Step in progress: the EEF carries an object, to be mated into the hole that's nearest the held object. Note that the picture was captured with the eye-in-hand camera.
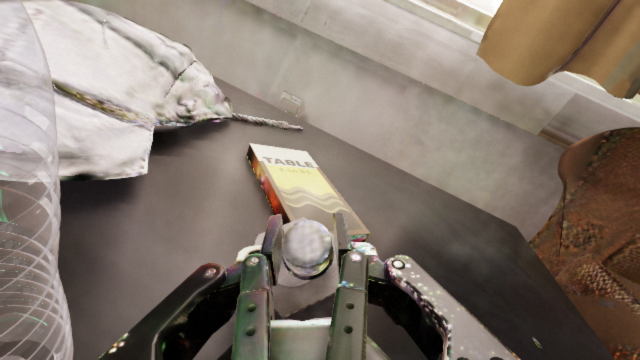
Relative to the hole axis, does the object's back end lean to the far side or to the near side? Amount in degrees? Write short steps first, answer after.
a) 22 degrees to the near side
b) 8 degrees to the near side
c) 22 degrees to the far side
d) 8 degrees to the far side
If it were straight, the object would be seen about 30° from end-on
It's seen about 22° from end-on
Its back end leans 30 - 22 = 8° to the near side, so its leading end points to the far side
Answer: b

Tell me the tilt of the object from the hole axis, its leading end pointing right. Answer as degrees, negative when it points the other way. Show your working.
Leading end at (308, 254)
10 mm back along its center line: (307, 248)
If it were straight, that would be at (306, 245)
The difference has a component of 0.0 px right
At about 1.67 px/mm, that's 0.0 / 1.67 = 0.0 mm
Its back end leans asin(0.0 / 10) = 0° that way
Answer: 0

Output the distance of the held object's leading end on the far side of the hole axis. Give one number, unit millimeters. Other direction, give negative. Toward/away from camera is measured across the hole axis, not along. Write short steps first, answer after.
Leading end at (308, 254), hole at (294, 260)
Gap along the axis ≈ 9.1 mm
Pushed straight in, it lands at (309, 261)
Its miss has a component of 5.3 px to the near side
Scale that way ≈ 1.38 px/mm
Offset = 5.3 / 1.38 = 3.8 mm
Answer: -3.8

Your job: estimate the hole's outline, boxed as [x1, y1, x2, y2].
[268, 237, 321, 286]

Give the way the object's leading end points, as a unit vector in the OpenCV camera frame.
[0.03, 0.61, 0.79]

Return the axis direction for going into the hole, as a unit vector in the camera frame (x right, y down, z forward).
[0.07, 0.71, 0.70]
